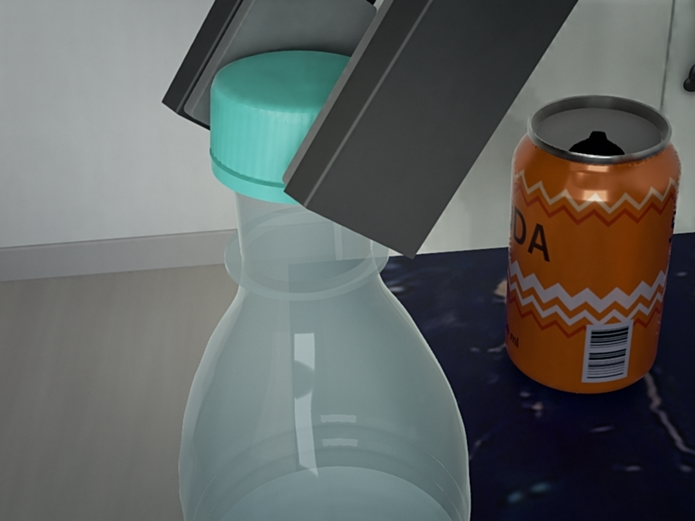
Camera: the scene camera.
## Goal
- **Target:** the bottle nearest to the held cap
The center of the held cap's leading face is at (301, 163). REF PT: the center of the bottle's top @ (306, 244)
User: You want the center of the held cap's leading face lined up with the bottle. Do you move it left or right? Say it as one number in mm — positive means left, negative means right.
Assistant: 0.3
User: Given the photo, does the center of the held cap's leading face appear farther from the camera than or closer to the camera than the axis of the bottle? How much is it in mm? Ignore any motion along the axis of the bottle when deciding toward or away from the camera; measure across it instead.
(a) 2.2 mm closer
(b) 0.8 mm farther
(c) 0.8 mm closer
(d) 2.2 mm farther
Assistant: b
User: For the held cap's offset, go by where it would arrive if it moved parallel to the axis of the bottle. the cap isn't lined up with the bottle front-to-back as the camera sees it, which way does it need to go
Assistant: forward, toward the camera
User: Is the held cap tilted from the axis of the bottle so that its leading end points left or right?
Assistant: left
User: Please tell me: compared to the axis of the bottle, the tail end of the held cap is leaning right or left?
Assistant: right
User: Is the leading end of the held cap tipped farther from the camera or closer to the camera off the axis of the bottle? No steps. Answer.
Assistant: closer
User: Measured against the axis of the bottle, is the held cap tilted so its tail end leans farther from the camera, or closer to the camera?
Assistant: farther
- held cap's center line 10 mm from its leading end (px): (302, 113)
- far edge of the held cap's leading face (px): (298, 128)
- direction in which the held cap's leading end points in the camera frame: [-0.03, 0.87, 0.50]
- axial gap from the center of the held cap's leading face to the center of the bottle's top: 17.2 mm
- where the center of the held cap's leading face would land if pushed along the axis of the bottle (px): (307, 242)
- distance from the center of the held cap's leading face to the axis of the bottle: 0.8 mm
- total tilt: 5°
